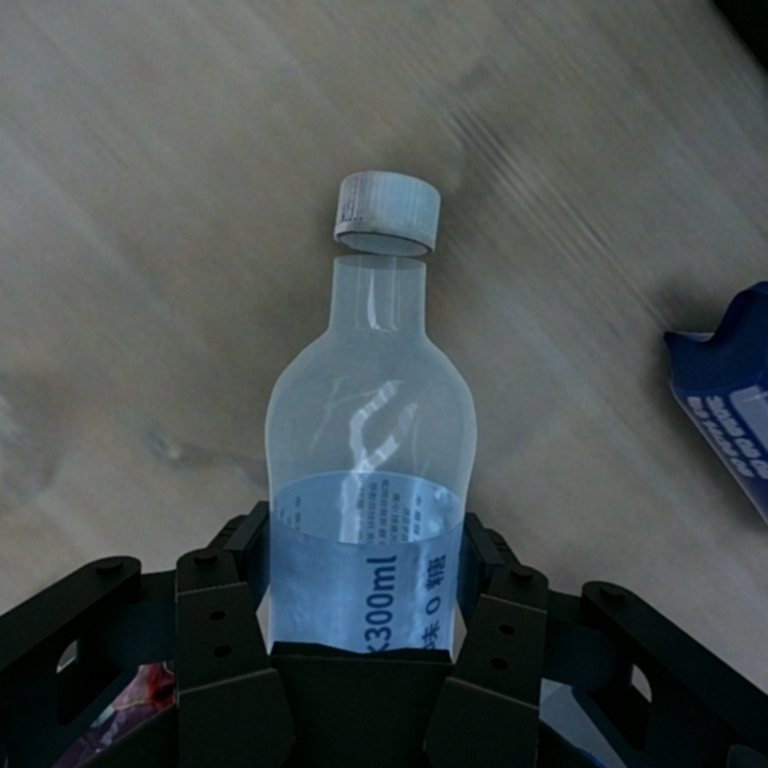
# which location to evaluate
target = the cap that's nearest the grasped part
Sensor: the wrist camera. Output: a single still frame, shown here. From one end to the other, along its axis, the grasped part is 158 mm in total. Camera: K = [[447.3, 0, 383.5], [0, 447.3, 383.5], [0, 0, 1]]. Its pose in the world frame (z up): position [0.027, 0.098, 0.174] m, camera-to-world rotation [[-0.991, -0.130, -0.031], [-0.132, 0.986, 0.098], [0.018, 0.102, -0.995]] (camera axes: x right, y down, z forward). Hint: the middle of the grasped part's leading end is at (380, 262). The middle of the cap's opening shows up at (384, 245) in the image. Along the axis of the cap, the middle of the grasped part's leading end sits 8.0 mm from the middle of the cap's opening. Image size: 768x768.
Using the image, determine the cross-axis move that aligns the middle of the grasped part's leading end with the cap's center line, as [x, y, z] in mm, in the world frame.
[-0.3, 0.1, -15.5]
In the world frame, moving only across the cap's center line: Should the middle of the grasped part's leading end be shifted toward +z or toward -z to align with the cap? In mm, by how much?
-z, 15 mm
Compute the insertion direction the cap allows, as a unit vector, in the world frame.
[0.00, -1.00, 0.00]
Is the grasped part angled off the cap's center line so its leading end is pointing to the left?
Yes
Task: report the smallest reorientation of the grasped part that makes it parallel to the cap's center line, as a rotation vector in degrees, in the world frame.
[1, 0, -5]
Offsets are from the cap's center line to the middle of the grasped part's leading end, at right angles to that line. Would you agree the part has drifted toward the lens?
Yes
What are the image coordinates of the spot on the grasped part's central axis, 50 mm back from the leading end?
(371, 437)
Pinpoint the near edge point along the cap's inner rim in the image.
(385, 235)
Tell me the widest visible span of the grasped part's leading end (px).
92 px
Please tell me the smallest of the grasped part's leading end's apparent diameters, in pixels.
15 px
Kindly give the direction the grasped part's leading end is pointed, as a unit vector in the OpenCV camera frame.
[0.05, -0.99, -0.11]
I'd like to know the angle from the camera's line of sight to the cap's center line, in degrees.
78.3°
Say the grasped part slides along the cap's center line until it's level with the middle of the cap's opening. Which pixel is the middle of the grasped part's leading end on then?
(384, 233)
